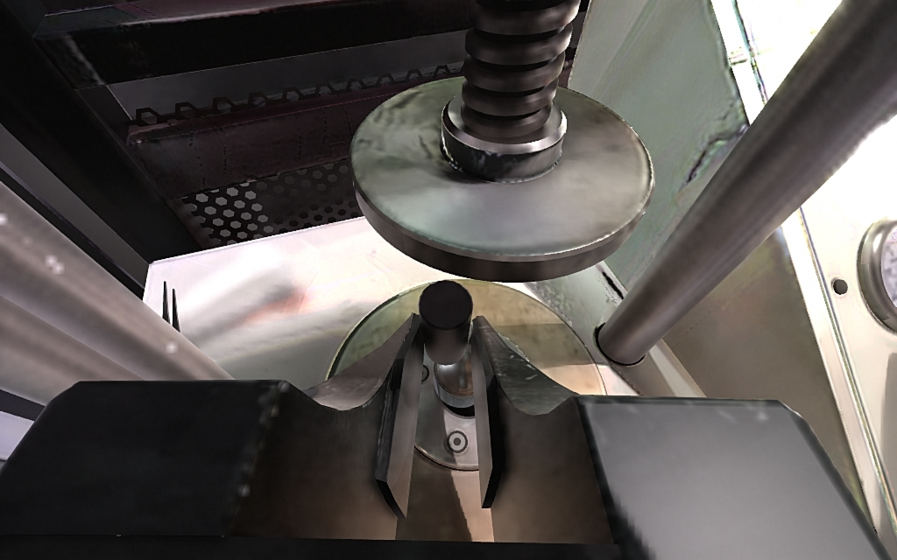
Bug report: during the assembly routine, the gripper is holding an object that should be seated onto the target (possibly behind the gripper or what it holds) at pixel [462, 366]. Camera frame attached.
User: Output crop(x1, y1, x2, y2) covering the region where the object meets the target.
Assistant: crop(350, 220, 580, 450)
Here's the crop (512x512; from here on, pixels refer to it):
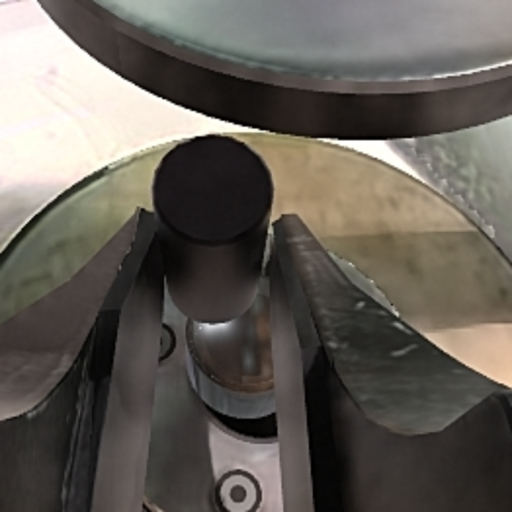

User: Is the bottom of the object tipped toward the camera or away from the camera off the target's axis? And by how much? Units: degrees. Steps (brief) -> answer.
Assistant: Bottom at (213, 279)
30 mm back along its center line: (212, 223)
If it were straight, that would be at (214, 197)
The difference has a component of 25.5 px toward the camera
At about 5.3 px/mm, that's 25.5 / 5.3 = 4.8 mm
Its upper end leans asin(4.8 / 30) = 9° that way, so its bottom points away from the camera
Answer: Away, 9°

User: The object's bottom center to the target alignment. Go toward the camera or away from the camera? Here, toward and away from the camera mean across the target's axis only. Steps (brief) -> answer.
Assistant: Bottom at (213, 279), target at (249, 327)
Gap along the axis ≈ 4.3 mm
Pushed straight on, it lands at (212, 289)
Its miss has a component of 35.4 px away from the camera
Scale that way ≈ 4.77 px/mm
Offset = 35.4 / 4.77 = 7.4 mm
Answer: Toward
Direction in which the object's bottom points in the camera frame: [0.00, 0.46, 0.89]
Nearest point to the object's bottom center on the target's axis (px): (250, 318)
